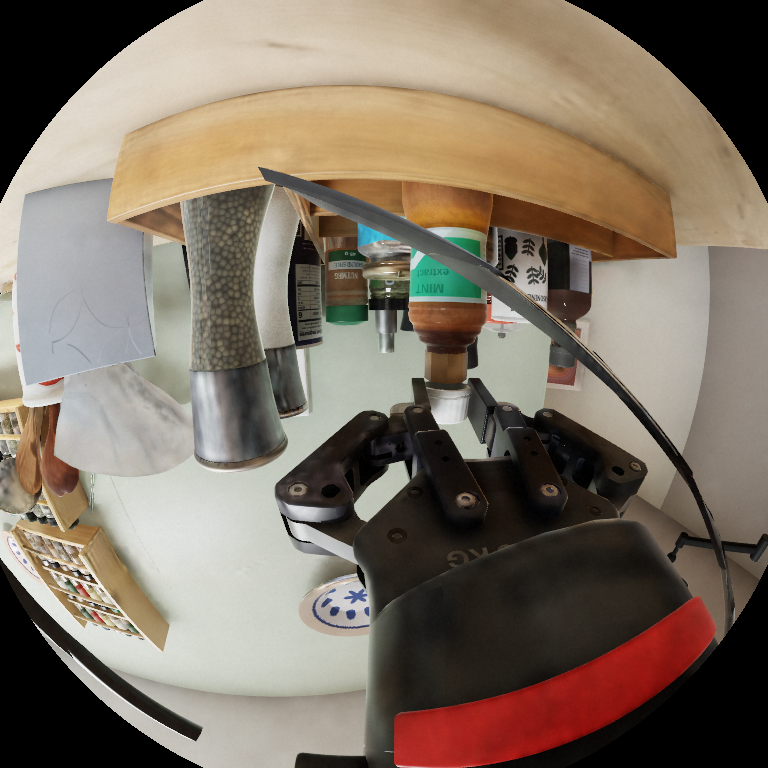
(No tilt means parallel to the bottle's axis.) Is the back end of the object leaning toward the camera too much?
Yes
